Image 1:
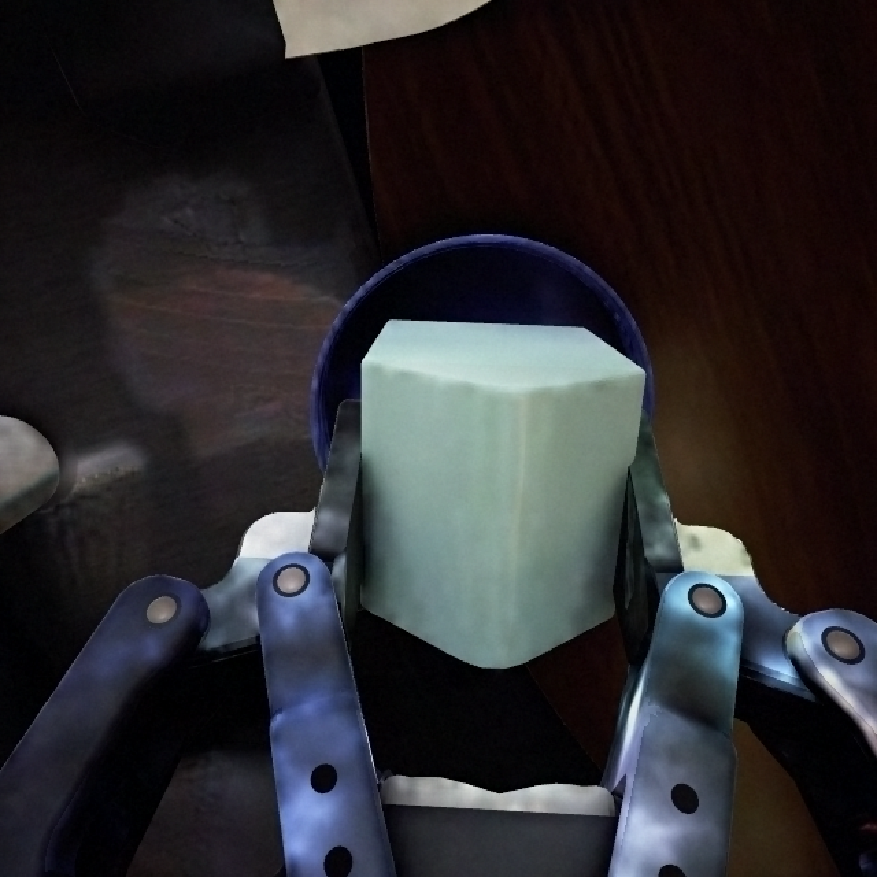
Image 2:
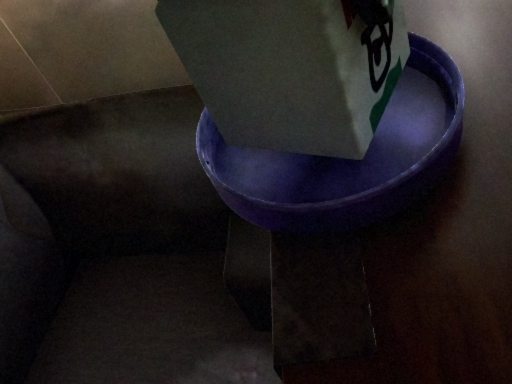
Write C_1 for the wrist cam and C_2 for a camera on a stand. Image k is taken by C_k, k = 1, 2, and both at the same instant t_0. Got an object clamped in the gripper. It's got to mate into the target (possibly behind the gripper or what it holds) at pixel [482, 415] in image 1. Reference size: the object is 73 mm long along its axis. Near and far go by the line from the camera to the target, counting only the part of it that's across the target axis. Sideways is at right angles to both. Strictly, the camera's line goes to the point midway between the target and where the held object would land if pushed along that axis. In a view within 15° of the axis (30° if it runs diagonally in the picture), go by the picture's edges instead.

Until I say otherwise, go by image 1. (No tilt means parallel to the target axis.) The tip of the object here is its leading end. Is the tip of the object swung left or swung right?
It's swung right.

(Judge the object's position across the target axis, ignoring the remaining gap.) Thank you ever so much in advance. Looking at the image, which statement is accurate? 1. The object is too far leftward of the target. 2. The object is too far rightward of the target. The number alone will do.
1

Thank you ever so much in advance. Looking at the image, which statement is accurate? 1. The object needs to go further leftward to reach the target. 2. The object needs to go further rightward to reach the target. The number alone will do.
2
